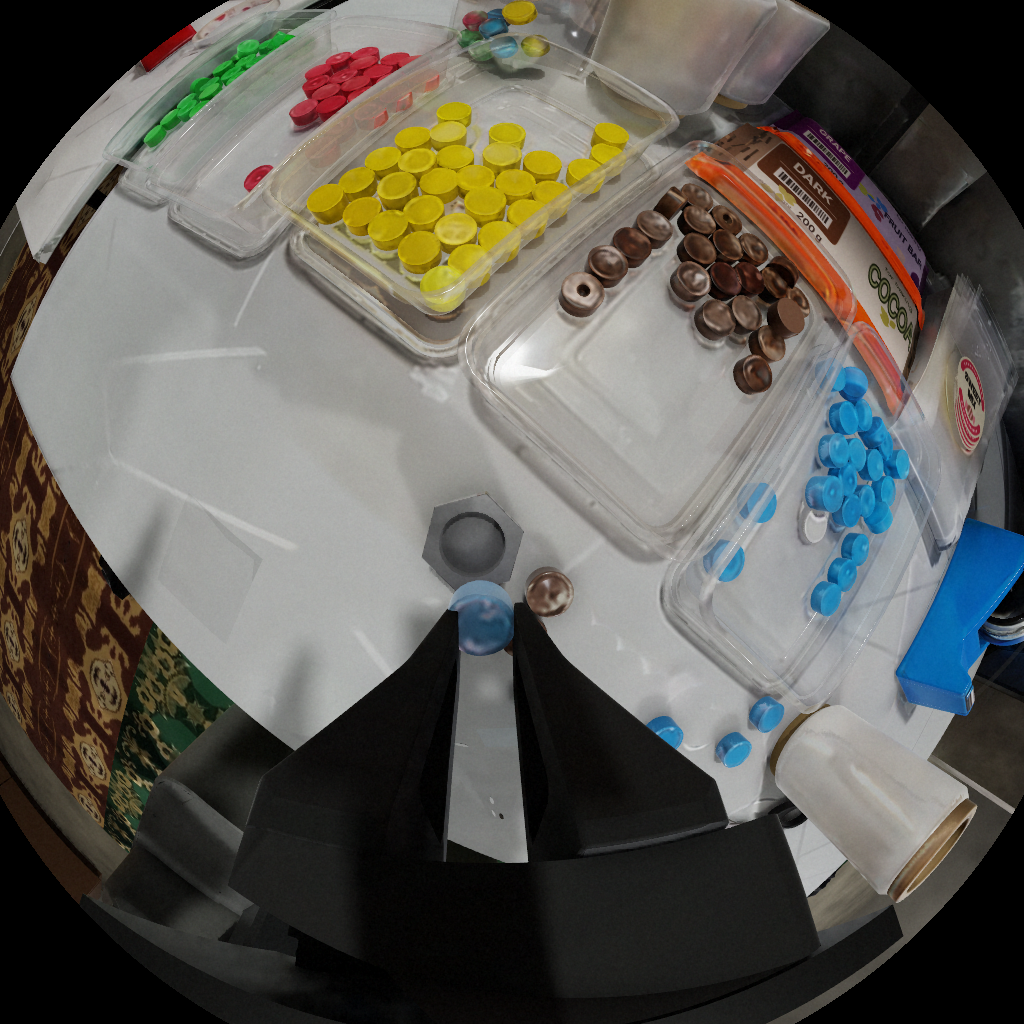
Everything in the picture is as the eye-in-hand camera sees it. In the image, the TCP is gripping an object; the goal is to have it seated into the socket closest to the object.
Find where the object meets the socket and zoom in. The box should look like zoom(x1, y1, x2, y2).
zoom(380, 460, 610, 690)
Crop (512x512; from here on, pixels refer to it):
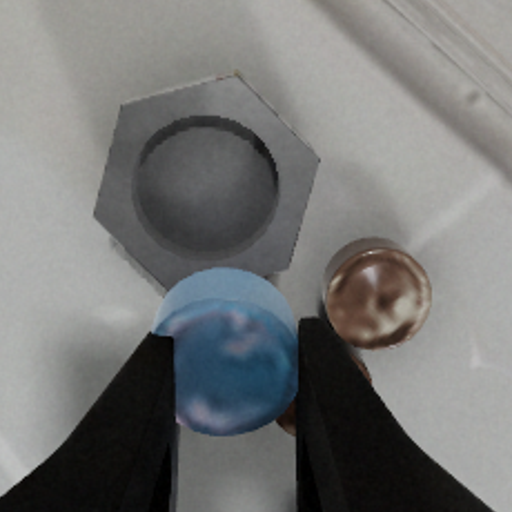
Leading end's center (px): (224, 332)
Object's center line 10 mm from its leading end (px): (223, 365)
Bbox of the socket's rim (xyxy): [131, 115, 279, 261]
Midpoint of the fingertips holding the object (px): (236, 360)
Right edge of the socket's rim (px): (280, 188)
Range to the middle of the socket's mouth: 14.0 cm
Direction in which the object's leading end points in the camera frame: [-0.05, -0.19, 0.98]
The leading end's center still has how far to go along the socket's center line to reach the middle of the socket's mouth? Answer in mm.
Unclear from nearly end-on: about 18 to 33 mm. A side view would settle it.
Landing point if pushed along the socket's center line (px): (226, 288)
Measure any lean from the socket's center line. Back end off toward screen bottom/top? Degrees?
Toward screen bottom, 6.3°
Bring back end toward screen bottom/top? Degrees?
Toward screen top, 6.3°
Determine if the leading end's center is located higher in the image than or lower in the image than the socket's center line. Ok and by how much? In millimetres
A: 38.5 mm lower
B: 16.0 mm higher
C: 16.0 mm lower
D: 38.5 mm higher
C
